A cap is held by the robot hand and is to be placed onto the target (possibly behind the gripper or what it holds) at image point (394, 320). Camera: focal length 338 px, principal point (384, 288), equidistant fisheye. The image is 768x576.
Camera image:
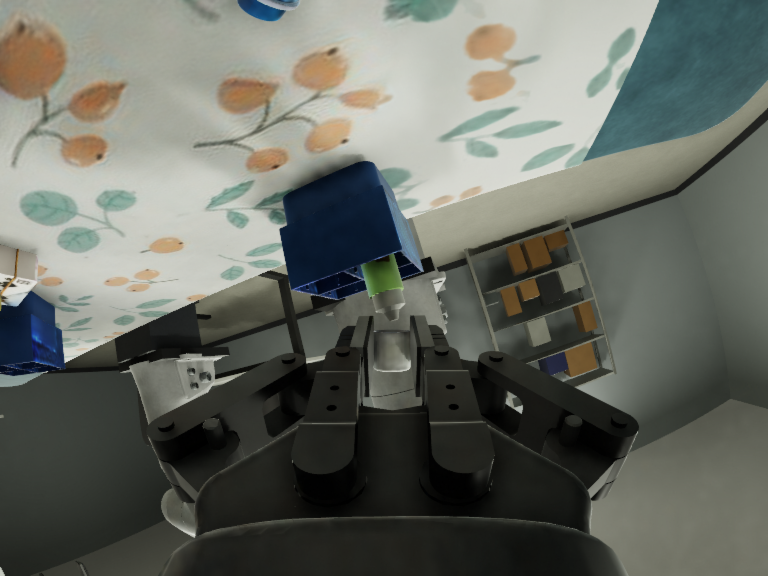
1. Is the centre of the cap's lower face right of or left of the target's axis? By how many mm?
3 mm left
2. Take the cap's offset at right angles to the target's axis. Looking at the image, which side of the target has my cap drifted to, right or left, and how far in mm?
Left, 3 mm
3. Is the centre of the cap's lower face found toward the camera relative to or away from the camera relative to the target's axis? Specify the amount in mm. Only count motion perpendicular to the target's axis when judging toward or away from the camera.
Hard to tell from this view: somewhere between 21 mm toward and 3 mm away. A closer look or another angle would help.
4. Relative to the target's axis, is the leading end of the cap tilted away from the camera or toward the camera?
Toward
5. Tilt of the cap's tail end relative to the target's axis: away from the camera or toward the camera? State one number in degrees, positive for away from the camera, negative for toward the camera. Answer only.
8
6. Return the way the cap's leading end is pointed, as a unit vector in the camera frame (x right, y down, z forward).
[-0.01, -1.00, 0.05]
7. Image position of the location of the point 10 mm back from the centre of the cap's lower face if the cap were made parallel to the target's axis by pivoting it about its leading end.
(397, 351)
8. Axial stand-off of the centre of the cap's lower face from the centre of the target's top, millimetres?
5 mm
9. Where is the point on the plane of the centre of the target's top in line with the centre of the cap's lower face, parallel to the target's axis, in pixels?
(388, 320)
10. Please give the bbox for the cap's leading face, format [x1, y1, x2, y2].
[373, 329, 410, 332]
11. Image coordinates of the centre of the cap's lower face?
(391, 330)
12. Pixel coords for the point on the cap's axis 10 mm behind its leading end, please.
(391, 351)
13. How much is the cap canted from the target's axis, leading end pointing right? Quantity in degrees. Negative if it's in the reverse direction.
15
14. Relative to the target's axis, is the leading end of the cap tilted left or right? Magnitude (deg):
15° right
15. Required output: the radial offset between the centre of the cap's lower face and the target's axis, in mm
6
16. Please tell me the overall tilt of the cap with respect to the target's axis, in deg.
17
